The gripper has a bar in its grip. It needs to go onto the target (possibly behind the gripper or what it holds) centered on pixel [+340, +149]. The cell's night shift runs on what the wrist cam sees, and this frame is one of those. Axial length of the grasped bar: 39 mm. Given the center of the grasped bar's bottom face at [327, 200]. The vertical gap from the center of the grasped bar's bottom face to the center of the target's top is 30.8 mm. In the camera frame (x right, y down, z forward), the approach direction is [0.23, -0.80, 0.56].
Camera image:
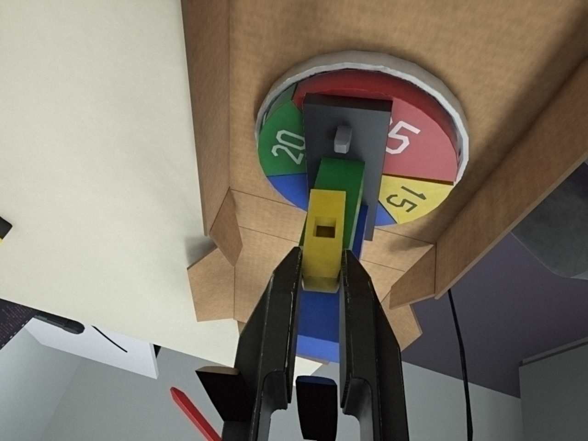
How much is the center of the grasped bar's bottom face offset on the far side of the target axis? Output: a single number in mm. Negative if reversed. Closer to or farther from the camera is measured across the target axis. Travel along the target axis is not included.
-0.5
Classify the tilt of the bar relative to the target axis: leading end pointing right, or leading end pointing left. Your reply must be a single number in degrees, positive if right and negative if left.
-6.4
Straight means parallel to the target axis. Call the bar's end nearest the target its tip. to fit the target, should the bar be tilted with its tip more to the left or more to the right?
right
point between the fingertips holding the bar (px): [322, 251]
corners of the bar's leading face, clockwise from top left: [310, 188], [345, 190], [344, 212], [311, 209]
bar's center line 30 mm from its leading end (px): [321, 263]
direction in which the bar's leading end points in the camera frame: [0.12, -0.81, 0.58]
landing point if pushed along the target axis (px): [340, 148]
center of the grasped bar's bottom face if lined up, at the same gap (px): [327, 201]
